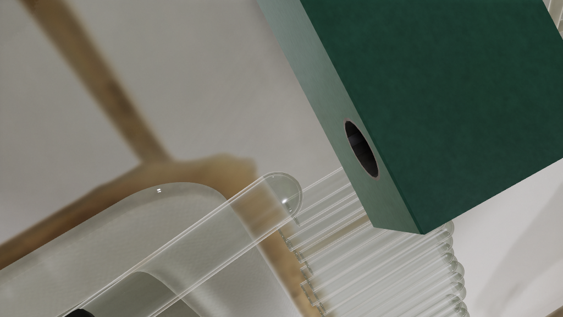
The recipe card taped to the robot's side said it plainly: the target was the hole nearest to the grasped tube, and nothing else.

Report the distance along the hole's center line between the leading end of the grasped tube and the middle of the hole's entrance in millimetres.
15.0 mm

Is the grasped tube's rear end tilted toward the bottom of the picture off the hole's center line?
Yes

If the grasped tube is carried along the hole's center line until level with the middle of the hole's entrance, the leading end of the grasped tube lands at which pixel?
[358, 151]

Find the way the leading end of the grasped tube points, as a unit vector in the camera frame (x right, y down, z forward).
[0.82, -0.57, 0.07]

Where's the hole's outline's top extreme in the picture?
[346, 120]

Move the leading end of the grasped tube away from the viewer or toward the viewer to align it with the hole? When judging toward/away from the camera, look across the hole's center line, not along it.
Toward

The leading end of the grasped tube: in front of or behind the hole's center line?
Behind

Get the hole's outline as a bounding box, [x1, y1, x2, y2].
[345, 120, 378, 177]

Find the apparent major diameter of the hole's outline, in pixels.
64 px

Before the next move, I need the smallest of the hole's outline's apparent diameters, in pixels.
16 px

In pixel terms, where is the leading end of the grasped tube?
[298, 182]

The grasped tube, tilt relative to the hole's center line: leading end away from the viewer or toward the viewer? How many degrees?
Toward, 4°

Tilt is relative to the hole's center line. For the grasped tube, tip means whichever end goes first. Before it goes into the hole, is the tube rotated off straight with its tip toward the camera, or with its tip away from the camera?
It's rotated with its tip toward the camera.

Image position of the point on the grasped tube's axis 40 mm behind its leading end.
[145, 290]

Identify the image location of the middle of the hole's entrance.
[361, 149]
